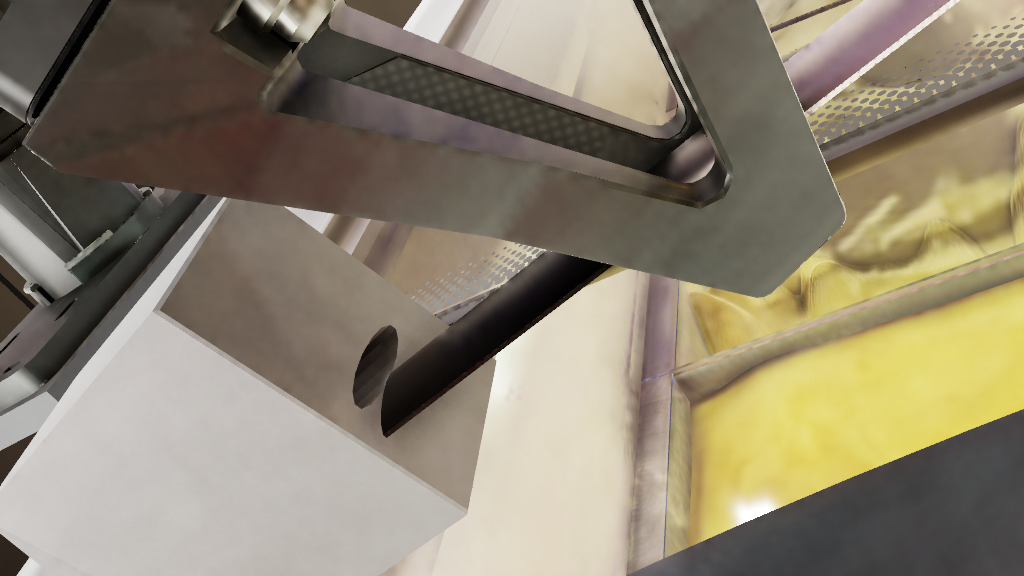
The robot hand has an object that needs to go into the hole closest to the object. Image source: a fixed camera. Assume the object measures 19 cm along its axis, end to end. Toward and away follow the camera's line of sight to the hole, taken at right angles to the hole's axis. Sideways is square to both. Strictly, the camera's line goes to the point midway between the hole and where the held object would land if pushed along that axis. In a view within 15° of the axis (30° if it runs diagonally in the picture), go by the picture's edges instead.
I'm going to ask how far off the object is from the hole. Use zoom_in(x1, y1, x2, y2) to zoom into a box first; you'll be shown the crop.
zoom_in(250, 156, 670, 576)
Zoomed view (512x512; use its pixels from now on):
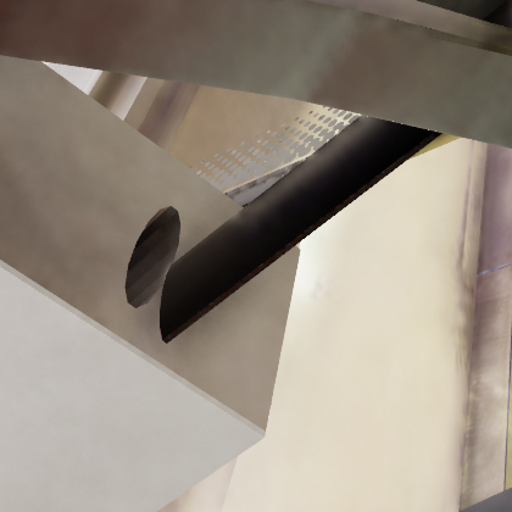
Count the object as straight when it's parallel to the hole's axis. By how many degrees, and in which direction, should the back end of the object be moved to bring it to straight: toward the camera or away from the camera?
16°, toward the camera
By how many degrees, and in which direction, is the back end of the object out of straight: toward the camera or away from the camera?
16°, away from the camera
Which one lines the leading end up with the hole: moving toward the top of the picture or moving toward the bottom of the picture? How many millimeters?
5 mm up
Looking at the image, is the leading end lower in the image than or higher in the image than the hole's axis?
Lower
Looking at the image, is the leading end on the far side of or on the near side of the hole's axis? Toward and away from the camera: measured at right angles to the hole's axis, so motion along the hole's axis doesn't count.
Near side
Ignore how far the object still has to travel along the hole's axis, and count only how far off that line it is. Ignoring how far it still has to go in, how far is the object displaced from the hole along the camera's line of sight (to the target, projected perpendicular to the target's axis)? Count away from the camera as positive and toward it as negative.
-8 mm
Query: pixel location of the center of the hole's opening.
(154, 254)
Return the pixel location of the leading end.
(171, 300)
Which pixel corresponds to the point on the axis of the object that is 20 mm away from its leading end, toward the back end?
(303, 198)
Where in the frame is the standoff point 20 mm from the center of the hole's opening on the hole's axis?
(255, 164)
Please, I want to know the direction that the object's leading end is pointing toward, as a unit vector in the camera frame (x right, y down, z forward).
[-0.76, 0.59, 0.27]
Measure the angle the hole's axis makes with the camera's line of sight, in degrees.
50
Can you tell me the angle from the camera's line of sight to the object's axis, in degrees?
64
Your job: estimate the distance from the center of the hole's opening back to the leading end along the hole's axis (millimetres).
5
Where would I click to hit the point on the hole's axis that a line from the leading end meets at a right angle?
(175, 235)
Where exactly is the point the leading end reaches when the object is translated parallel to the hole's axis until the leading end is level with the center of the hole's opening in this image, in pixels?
(148, 319)
